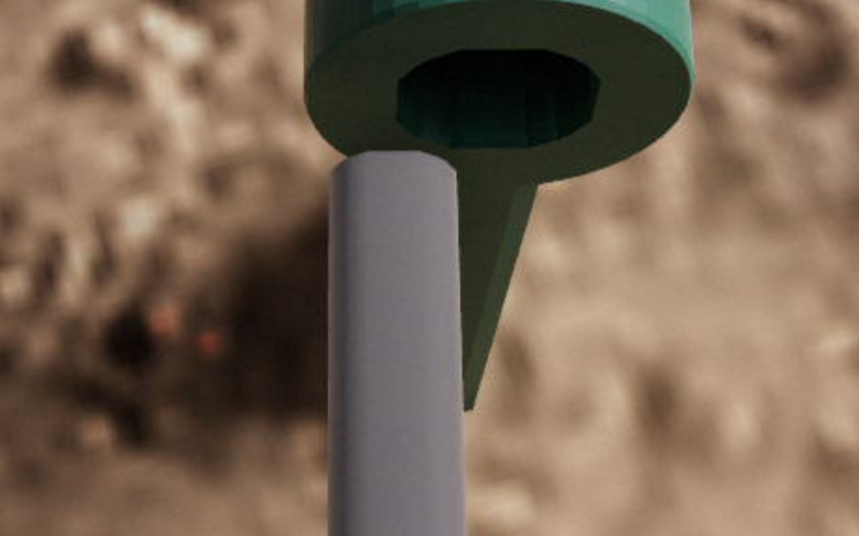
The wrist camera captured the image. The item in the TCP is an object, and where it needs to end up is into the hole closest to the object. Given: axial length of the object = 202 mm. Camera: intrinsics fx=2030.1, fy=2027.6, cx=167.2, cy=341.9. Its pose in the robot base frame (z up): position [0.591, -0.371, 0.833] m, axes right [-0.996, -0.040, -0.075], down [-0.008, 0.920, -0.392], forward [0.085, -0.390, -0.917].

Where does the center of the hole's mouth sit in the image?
(496, 101)
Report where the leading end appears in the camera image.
(391, 184)
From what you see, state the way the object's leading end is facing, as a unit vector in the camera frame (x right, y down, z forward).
[0.04, -0.89, 0.45]
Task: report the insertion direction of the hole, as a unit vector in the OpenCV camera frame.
[0.04, -0.92, 0.39]
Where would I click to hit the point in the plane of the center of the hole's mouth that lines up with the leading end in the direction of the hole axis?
(391, 94)
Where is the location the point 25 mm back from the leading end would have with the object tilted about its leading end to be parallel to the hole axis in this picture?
(392, 504)
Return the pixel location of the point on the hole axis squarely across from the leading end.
(498, 191)
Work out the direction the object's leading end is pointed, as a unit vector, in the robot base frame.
[0.00, -1.00, -0.07]
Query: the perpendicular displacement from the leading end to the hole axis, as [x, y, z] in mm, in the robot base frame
[-7.9, 0.0, -1.1]
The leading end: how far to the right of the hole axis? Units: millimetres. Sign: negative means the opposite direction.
-8
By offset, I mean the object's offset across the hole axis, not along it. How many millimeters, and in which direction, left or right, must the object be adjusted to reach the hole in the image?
8 mm, right
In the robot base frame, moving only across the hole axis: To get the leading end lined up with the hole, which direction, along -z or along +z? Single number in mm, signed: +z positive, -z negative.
-1
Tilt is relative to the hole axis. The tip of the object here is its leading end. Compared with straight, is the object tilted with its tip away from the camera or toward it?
It's tilted with its tip away from the camera.
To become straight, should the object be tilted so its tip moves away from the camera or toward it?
It should be tilted so its tip moves toward the camera.
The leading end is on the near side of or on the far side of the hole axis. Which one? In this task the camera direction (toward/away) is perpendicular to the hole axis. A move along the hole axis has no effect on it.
near side
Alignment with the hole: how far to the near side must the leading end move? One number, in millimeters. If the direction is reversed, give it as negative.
-2
